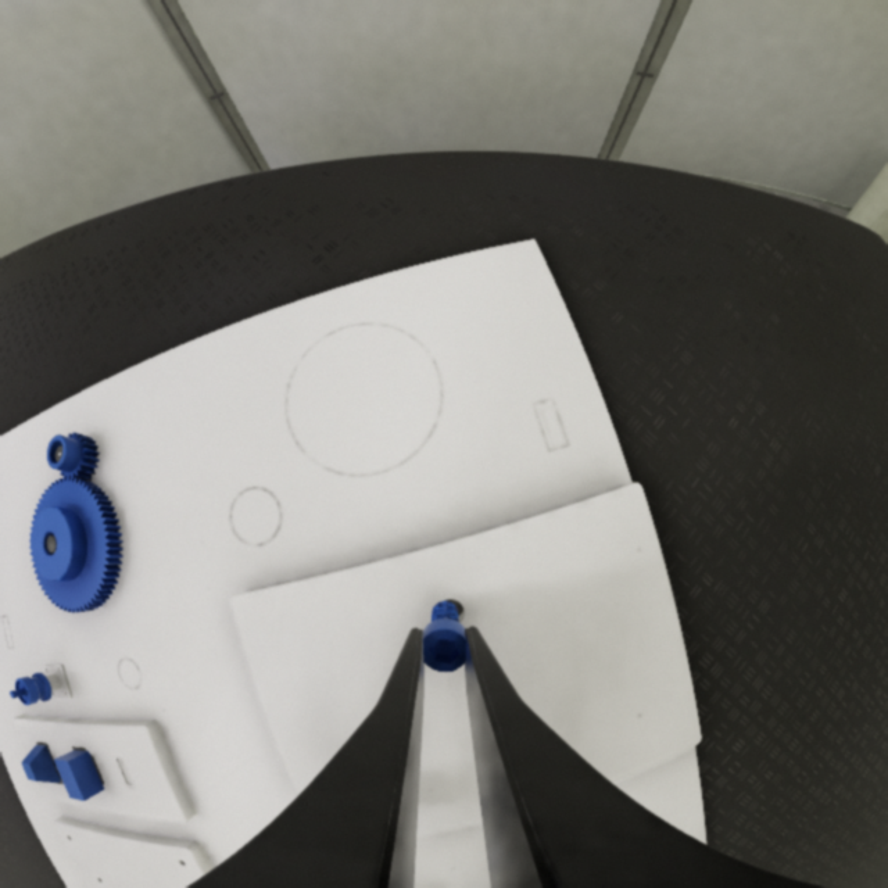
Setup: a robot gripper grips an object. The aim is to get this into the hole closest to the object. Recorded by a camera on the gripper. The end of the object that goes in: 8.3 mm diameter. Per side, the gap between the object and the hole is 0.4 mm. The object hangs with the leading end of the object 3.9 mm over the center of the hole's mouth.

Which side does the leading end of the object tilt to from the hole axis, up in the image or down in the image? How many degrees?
up, 12 degrees
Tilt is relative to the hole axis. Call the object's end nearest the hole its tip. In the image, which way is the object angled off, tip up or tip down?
Tip up
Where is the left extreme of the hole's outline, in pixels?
(436, 612)
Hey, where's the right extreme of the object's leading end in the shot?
(458, 612)
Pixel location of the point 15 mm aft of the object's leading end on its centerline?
(444, 631)
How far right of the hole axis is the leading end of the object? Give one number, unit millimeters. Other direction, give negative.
-2
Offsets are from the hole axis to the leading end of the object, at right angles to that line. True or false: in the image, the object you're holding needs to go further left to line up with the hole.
False
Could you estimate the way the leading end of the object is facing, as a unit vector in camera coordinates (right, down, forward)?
[0.01, 0.00, 1.00]
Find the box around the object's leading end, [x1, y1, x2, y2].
[431, 600, 457, 624]
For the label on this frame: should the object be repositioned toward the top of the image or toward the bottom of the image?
Bottom
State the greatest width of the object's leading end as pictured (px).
26 px
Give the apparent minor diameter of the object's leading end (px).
24 px
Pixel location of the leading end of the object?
(444, 612)
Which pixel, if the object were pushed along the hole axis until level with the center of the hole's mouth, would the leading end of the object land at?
(445, 610)
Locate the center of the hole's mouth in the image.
(450, 612)
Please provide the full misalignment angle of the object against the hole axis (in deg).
12 degrees
